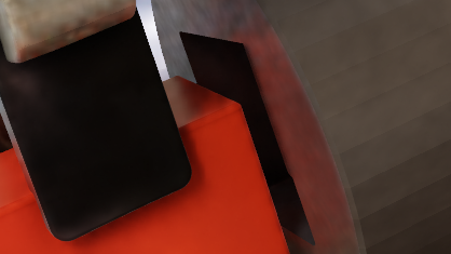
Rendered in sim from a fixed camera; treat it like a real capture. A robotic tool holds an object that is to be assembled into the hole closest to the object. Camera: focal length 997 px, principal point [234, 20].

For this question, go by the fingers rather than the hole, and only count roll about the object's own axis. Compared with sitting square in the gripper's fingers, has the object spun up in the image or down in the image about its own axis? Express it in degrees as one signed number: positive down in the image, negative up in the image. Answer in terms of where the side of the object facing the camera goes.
2

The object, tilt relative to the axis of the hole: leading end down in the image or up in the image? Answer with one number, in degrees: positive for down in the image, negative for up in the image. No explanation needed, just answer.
0

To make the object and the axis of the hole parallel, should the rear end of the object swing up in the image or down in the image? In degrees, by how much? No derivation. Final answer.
0 deg

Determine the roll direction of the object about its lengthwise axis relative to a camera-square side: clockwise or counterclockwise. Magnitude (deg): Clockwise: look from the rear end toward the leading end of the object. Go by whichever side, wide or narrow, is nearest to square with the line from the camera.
Clockwise, 21 deg

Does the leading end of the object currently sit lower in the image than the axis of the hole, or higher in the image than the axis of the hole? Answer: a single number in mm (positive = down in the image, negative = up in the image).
5

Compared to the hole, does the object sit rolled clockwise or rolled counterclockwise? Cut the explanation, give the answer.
Clockwise

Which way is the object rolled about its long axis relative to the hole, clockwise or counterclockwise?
Clockwise

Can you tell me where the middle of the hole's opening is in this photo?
[241, 130]

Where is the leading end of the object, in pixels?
[234, 165]

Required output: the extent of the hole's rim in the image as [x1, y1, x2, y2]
[178, 31, 317, 247]

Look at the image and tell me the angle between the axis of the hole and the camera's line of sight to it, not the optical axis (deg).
74 deg

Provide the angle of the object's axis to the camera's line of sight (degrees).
75 deg

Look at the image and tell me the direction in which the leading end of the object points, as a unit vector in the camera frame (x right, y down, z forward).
[0.88, -0.36, 0.31]

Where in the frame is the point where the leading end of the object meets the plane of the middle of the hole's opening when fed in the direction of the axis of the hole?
[251, 157]

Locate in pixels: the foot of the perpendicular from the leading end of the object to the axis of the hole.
[224, 138]
